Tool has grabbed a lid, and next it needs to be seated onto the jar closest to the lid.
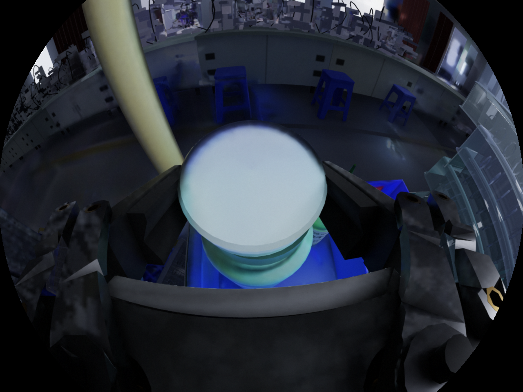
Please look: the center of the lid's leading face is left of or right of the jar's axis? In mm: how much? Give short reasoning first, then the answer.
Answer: Bottom at (252, 190), jar at (257, 202)
Gap along the axis ≈ 5.6 mm
Pushed straight on, it lands at (252, 196)
Its miss has a component of 4.9 px left
Scale that way ≈ 1.87 px/mm
Offset = 4.9 / 1.87 = 2.6 mm
=> Left, 2.6 mm

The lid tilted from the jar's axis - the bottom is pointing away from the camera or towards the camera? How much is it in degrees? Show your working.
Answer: If it were straight, the lid would be seen about 34° from end-on
It's seen about 27° from end-on
Its top leans 34 - 27 = 7° towards the camera, so its bottom points away from the camera
=> Away, 7 deg

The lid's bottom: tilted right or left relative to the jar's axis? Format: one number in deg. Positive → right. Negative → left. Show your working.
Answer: Bottom at (252, 190)
10 mm back along its center line: (252, 181)
If it were straight, that would be at (252, 179)
The difference has a component of 0.1 px right
At about 2.14 px/mm, that's 0.1 / 2.14 = 0.0 mm
Its top leans asin(0.0 / 10) = 0° that way
=> 0

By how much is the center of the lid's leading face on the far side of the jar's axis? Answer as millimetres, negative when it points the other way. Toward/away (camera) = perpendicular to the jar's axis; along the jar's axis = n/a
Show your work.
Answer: Bottom at (252, 190), jar at (257, 202)
Gap along the axis ≈ 5.6 mm
Pushed straight on, it lands at (252, 196)
Its miss has a component of 6.0 px away from the camera
Scale that way ≈ 1.61 px/mm
Offset = 6.0 / 1.61 = 3.7 mm
=> 3.7
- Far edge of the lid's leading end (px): (252, 142)
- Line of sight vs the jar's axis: 30 deg
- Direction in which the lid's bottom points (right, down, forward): [-0.03, 0.42, 0.91]
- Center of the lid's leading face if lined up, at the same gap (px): (257, 197)
